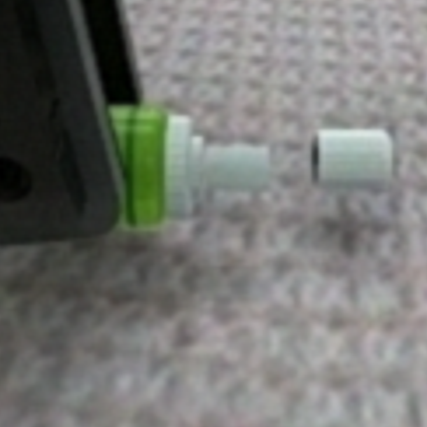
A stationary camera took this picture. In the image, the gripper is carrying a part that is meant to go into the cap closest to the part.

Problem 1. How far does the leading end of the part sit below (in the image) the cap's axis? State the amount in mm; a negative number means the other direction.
1.5

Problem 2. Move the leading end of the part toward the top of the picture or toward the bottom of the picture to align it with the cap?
Up

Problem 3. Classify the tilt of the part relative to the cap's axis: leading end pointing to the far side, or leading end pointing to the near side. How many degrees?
1 deg to the near side

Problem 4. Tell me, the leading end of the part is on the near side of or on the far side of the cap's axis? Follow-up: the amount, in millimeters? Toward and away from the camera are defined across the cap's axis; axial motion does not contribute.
Hard to tell from this view: somewhere between 26.0 mm to the near side and 2.0 mm to the near side. I'd look again from closer, or from another side.

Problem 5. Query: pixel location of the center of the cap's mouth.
[315, 159]

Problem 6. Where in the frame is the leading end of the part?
[268, 169]

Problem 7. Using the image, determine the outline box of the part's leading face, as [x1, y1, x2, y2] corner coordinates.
[267, 146, 269, 191]

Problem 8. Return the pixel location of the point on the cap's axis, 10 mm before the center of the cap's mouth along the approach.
[250, 158]

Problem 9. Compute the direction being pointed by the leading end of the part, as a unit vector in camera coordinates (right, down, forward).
[1.00, 0.01, 0.01]

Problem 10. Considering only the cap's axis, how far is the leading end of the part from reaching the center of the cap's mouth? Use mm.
7.8 mm

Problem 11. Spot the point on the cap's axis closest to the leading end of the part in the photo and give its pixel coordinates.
[265, 159]

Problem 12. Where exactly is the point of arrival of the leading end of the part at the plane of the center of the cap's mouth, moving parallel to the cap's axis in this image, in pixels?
[322, 169]

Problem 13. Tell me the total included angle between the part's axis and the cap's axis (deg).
1
